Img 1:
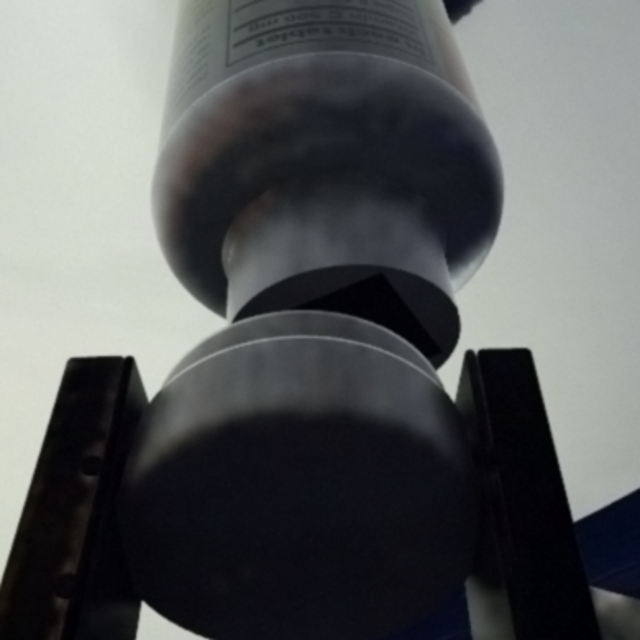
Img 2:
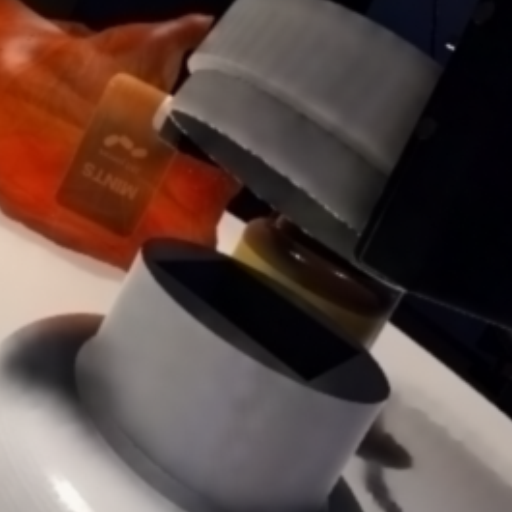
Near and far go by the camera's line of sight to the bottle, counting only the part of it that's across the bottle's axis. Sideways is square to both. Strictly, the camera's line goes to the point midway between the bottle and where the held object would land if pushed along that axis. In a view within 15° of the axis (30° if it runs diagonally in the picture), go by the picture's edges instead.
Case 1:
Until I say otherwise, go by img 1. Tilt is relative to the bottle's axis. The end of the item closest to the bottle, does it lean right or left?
It leans right.
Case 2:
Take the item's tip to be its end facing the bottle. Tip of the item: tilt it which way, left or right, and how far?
2.6° to the left
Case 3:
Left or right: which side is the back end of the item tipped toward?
Left
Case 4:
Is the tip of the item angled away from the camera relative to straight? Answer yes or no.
yes
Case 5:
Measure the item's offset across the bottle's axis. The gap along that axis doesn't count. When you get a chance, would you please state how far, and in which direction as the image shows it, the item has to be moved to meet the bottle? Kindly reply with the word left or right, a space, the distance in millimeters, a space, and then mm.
right 6 mm
